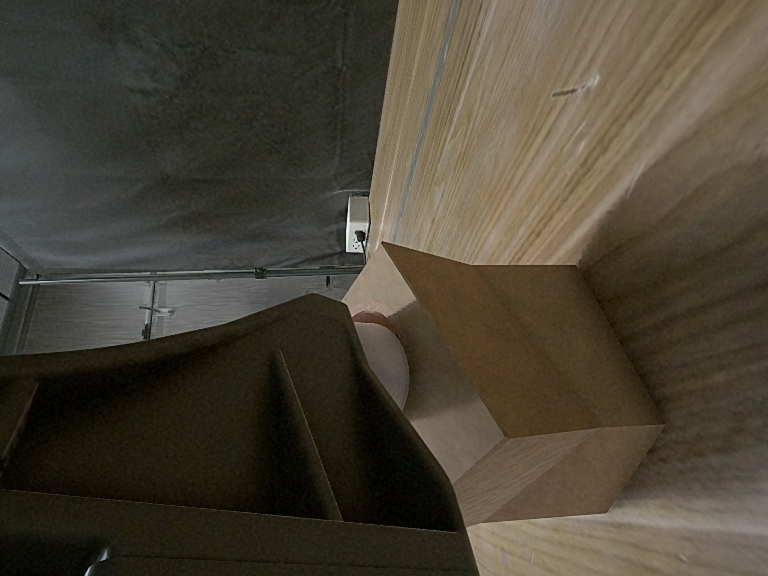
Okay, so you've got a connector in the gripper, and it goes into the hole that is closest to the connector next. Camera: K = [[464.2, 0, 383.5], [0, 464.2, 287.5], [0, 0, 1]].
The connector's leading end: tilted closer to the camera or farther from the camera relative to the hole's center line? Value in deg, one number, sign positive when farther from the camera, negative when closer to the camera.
2
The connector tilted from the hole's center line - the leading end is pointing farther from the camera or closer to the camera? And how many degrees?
2 deg farther
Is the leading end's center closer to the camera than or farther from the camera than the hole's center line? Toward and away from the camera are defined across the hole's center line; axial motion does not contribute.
closer
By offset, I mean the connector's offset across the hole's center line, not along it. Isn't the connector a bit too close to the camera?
Yes
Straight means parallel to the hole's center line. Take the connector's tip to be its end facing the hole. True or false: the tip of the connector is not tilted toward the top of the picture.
False
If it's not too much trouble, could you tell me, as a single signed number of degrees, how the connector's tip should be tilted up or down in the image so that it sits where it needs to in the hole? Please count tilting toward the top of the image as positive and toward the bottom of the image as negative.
-3°
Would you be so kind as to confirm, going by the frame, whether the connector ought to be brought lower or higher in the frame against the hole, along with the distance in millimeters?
Higher, 3 mm
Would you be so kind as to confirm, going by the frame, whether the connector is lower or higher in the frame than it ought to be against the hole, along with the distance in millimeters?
Lower, 3 mm
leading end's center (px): (372, 375)
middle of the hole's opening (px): (364, 365)
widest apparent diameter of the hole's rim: 112 px
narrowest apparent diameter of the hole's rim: 70 px
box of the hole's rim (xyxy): [332, 310, 402, 422]
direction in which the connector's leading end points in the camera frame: [0.73, 0.09, 0.68]
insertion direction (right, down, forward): [0.75, 0.14, 0.64]
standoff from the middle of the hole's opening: 2 mm
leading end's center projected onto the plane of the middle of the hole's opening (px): (377, 376)
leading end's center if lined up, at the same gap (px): (360, 364)
